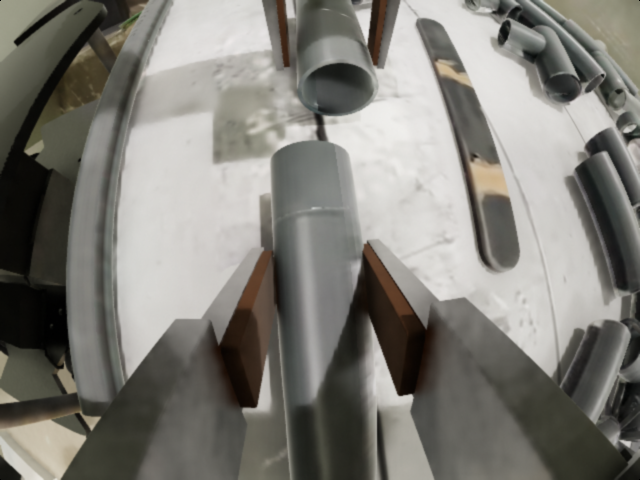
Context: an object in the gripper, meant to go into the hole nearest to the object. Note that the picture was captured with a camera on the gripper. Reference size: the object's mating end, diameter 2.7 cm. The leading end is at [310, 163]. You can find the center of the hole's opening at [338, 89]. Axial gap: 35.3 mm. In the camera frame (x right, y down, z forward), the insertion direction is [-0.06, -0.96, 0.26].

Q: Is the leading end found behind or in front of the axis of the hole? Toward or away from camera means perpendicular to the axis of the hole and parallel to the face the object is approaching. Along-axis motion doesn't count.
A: In front
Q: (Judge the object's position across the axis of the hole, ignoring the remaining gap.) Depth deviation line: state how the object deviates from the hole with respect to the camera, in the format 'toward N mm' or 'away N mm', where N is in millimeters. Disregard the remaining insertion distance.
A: toward 1.1 mm
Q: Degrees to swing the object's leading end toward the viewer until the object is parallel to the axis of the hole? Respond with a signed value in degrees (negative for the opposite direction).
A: -1
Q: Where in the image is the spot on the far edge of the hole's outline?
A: [338, 112]
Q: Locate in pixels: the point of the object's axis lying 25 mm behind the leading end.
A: [314, 234]
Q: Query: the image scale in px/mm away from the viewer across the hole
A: 1.7
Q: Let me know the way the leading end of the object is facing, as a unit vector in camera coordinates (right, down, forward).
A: [-0.07, -0.97, 0.25]
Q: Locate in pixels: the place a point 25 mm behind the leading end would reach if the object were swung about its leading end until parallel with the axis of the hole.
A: [314, 234]
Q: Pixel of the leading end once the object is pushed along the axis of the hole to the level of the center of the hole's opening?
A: [306, 90]
